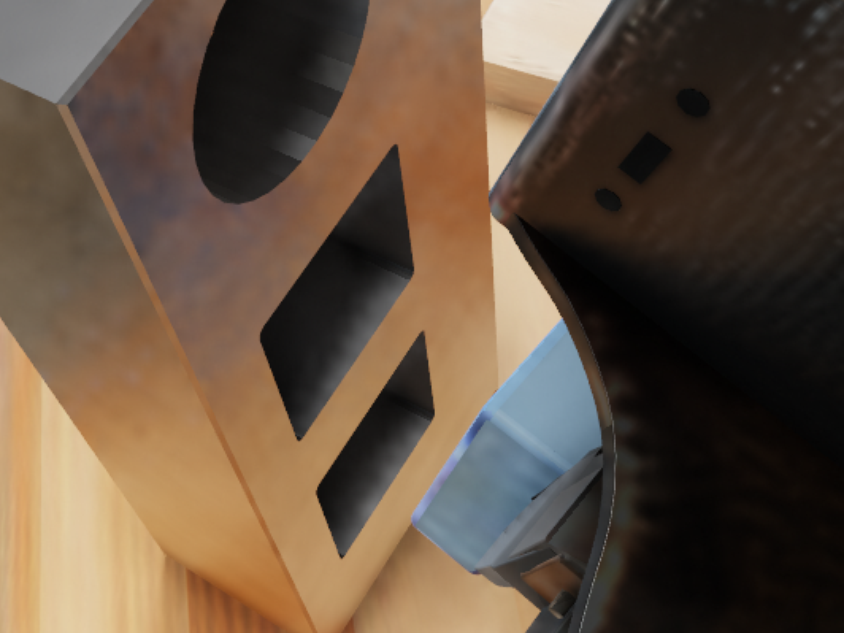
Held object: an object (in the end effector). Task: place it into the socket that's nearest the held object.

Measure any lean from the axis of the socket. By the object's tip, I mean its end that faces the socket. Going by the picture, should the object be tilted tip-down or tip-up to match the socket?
tip-down

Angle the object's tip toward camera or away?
away

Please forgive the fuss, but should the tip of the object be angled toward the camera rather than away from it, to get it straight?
No

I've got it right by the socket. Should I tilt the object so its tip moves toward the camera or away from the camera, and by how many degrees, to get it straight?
Tip away from the camera, 9.3°

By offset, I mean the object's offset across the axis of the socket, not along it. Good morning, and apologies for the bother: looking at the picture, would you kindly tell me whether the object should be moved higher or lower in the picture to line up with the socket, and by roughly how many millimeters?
Higher, by 2.1 mm
